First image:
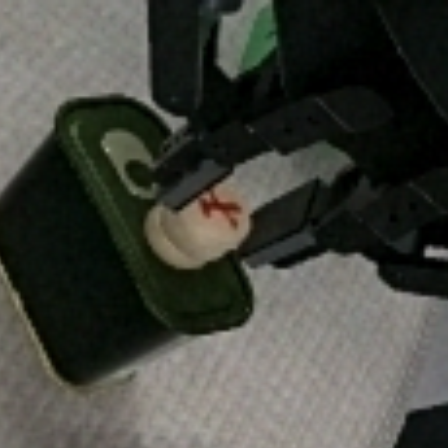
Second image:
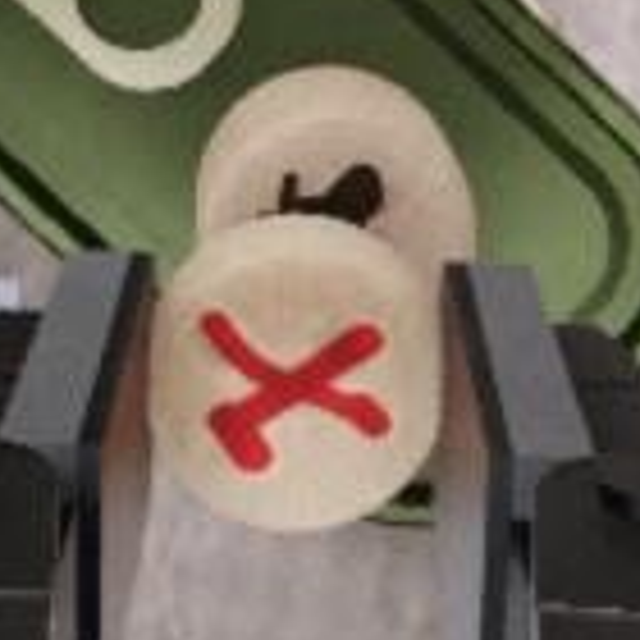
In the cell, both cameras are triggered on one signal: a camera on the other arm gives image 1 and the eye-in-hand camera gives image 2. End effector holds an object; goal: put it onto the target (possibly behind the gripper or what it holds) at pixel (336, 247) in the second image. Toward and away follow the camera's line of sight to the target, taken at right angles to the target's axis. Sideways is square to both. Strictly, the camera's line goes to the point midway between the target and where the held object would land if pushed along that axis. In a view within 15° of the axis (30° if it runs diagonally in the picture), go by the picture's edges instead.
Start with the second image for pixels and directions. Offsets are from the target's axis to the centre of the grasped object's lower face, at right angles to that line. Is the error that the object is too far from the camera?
Yes

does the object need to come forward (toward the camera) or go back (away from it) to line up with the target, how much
forward, 6.2 mm

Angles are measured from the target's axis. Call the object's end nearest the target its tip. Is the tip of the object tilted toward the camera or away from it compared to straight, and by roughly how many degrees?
Toward the camera, 4.5°

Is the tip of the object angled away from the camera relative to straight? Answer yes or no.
no

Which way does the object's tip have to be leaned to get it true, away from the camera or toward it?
Away

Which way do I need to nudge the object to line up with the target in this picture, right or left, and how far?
Right, 3.6 mm

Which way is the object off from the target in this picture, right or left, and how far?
Left, 3.6 mm

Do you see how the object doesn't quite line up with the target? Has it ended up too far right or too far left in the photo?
It's ended up too far left.
